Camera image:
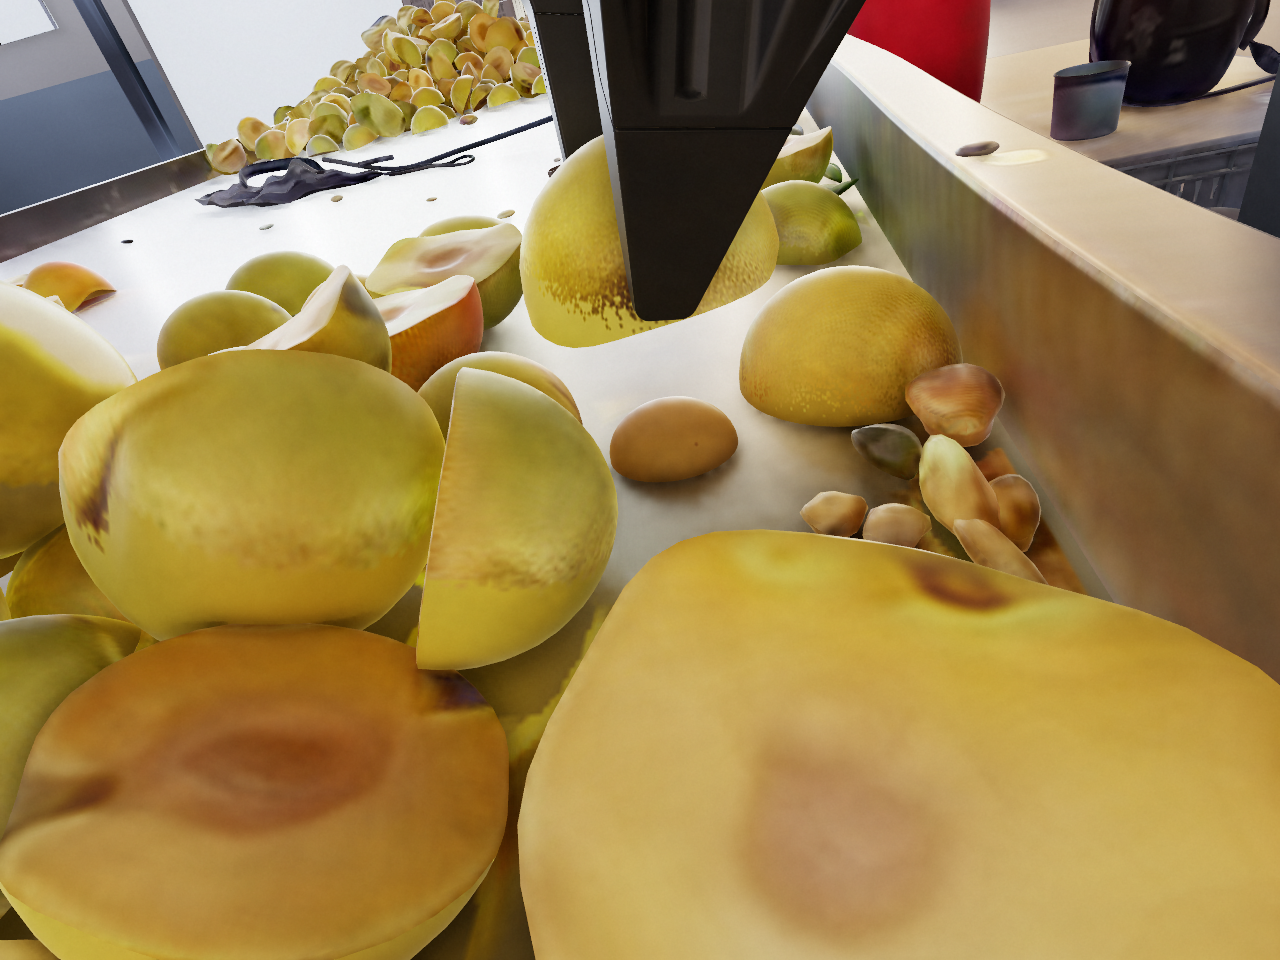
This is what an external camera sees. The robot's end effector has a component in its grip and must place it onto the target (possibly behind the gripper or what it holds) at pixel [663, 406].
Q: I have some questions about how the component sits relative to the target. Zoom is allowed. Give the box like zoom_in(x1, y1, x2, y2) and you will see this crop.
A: zoom_in(450, 120, 890, 560)
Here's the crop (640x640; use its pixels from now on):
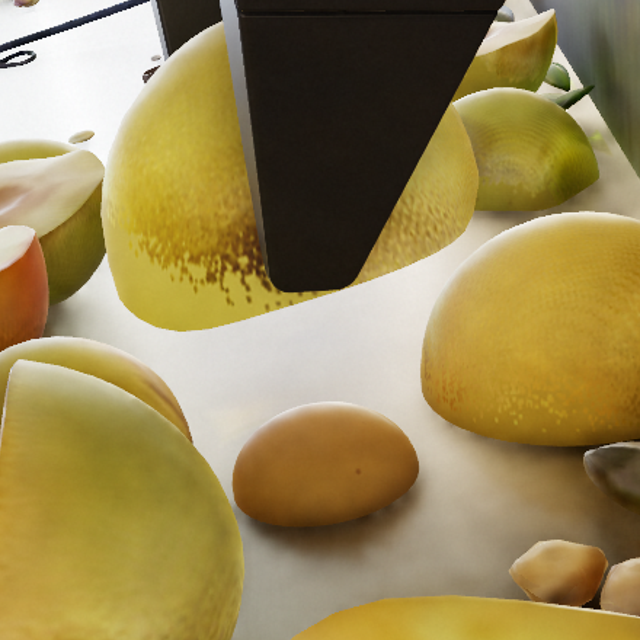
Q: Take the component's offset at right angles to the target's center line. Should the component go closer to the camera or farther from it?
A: Farther
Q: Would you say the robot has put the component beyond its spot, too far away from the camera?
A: No
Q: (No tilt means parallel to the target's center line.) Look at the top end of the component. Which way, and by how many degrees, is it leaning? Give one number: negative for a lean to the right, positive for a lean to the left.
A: +4°
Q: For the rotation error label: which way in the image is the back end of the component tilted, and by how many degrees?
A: Left, 4°
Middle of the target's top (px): [310, 416]
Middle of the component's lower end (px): [291, 235]
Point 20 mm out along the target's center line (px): [287, 312]
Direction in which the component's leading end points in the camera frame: [0.27, 0.79, 0.55]
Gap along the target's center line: 33 mm
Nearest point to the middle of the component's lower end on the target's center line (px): [271, 234]
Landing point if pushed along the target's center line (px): [329, 419]
